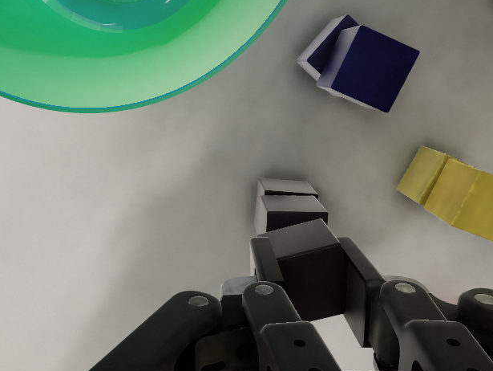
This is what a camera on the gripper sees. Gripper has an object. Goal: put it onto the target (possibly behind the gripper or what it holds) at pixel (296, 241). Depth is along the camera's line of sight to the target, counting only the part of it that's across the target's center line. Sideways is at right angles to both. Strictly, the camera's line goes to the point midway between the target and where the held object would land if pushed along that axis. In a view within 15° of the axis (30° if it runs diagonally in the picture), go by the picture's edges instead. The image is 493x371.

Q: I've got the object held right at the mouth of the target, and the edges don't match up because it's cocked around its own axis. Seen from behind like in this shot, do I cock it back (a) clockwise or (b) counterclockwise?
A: a
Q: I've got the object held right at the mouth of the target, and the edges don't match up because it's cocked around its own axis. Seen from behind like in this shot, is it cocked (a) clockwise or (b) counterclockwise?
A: b
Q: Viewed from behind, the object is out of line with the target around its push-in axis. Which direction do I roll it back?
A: Clockwise
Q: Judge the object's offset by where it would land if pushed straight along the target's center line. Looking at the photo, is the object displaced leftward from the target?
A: Yes
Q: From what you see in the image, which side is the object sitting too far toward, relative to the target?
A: The left
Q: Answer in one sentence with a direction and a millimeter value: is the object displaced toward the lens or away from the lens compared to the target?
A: It is displaced 2.1 mm toward the lens.
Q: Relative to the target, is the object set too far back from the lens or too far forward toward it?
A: Too far forward toward the lens, 2.1 mm.
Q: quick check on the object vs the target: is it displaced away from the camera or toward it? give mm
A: toward the camera, 2.1 mm
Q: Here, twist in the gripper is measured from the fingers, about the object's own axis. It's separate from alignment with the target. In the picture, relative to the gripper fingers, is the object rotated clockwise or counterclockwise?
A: It's rotated counterclockwise.
